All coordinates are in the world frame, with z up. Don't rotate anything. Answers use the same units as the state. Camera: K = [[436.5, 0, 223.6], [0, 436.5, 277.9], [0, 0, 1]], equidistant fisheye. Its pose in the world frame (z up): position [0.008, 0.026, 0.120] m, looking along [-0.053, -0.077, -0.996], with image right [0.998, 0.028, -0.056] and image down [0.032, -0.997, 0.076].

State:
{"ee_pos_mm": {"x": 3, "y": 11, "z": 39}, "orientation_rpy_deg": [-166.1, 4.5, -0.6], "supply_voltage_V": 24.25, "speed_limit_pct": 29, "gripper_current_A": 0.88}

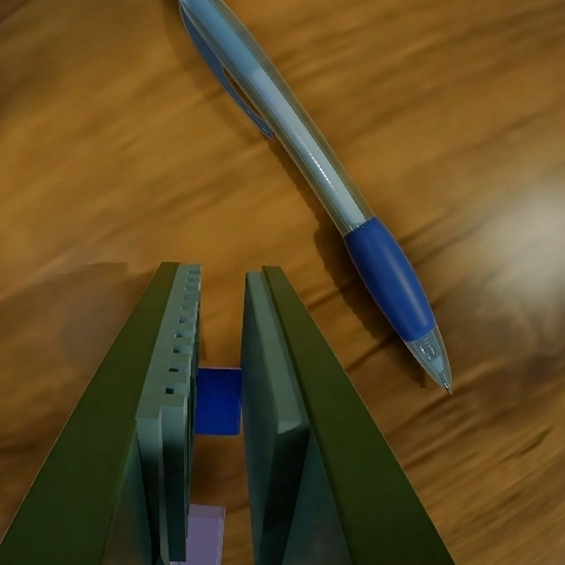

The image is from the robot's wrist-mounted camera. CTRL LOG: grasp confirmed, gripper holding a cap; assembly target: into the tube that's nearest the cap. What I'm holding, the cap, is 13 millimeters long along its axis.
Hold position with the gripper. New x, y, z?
{"x": 3, "y": 11, "z": 39}

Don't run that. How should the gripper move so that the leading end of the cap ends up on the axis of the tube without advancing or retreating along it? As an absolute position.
{"x": 1, "y": 11, "z": 42}
